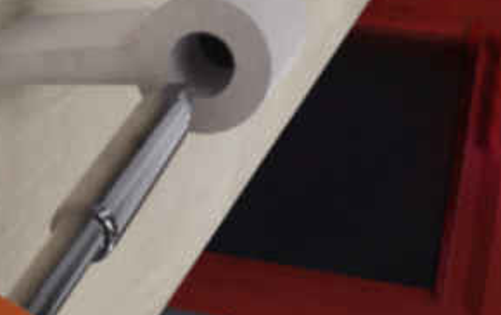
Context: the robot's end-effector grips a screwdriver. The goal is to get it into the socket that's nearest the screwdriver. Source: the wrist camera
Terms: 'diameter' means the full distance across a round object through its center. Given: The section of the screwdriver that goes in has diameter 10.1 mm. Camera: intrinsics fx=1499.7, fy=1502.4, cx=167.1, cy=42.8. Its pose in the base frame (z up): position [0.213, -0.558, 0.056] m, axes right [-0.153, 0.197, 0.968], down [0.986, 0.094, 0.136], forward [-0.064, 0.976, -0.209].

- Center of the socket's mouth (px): (201, 65)
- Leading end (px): (184, 88)
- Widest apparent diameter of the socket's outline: 68 px
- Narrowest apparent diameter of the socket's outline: 65 px
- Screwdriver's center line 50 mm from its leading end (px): (103, 201)
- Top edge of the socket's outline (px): (201, 31)
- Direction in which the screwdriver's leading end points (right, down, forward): [0.25, -0.31, 0.92]
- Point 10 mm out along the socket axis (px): (189, 76)
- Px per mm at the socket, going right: 5.4
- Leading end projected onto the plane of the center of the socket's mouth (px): (189, 83)

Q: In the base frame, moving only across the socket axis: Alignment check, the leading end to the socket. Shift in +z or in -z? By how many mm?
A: +z, 1.9 mm

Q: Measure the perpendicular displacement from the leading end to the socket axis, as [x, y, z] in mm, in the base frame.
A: [-3.6, -1.1, 1.9]

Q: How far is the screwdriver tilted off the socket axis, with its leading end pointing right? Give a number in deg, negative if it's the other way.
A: 1

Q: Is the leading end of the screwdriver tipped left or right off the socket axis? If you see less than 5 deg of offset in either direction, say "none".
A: none

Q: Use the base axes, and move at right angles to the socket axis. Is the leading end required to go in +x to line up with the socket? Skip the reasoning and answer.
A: No

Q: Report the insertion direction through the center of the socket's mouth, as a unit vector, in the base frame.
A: [-0.28, 0.96, 0.00]

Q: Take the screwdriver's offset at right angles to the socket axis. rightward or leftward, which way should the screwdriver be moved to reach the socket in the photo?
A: rightward

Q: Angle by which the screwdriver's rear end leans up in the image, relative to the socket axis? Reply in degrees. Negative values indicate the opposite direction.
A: -7

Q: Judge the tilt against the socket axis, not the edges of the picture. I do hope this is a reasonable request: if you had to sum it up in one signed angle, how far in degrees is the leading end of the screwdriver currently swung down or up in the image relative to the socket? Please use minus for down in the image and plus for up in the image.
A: +7°

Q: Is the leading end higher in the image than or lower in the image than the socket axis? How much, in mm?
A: Lower, 3.6 mm

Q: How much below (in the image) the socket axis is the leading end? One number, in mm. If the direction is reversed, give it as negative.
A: 3.6
